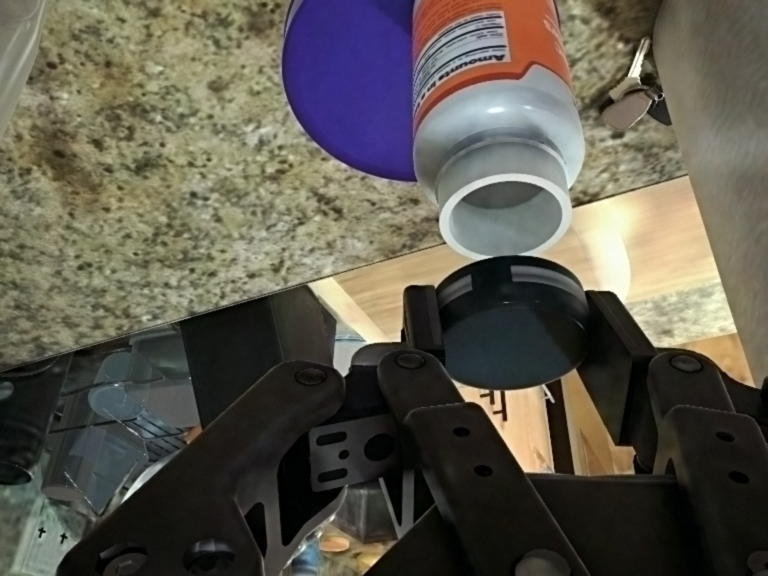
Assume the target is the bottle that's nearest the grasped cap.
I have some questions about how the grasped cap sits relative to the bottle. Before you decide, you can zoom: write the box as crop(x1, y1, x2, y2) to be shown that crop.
crop(290, 100, 620, 430)
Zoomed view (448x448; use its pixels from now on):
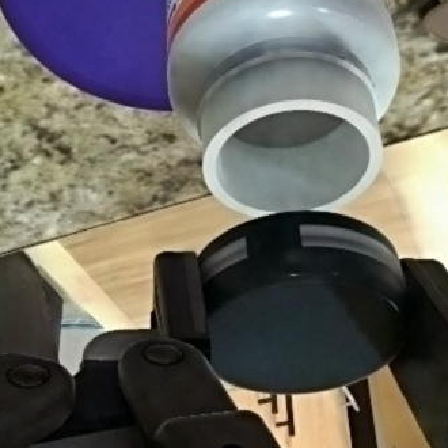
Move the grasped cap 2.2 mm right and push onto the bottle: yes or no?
No. Tilt the grasped cap's tail end 2 degrees away from the camera, pivoting on its leading end. Then make that move, and slide it straight on.
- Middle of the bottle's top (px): (291, 164)
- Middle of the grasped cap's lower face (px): (292, 279)
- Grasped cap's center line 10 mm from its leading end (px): (298, 323)
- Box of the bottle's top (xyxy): [201, 99, 383, 220]
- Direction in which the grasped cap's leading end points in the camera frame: [0.01, -0.78, 0.63]
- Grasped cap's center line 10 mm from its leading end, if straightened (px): (296, 324)
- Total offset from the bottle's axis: 2.2 mm
